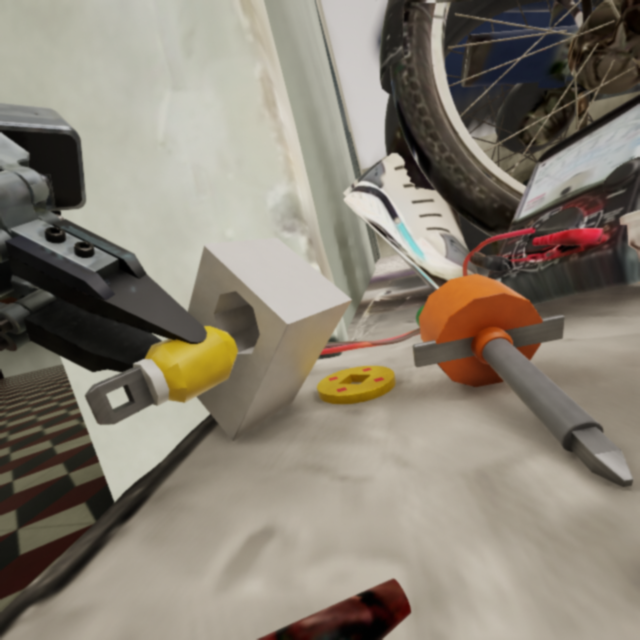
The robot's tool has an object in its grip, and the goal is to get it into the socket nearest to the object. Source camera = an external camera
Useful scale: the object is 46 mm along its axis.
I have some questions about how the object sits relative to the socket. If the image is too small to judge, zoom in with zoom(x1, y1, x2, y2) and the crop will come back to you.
zoom(0, 150, 330, 480)
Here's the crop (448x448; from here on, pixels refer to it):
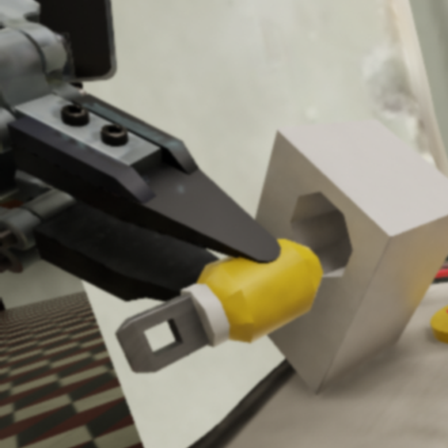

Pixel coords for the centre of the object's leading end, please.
(310, 264)

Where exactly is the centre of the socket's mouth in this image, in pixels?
(319, 235)

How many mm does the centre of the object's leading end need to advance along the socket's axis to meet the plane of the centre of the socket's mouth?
9 mm

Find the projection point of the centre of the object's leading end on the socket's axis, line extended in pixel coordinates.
(293, 244)

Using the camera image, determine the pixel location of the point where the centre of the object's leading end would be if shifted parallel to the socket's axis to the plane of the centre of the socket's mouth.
(336, 255)

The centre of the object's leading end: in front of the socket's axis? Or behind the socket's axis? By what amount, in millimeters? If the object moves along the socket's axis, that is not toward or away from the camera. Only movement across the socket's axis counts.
4 mm in front

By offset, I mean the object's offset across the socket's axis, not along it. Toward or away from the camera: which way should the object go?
Away from the camera

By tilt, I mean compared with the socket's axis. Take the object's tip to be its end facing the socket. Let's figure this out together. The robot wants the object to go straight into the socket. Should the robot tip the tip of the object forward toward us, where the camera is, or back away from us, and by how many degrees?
Back away from us, 5 degrees.

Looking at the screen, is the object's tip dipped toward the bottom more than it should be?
No

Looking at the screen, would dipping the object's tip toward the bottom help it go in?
Yes
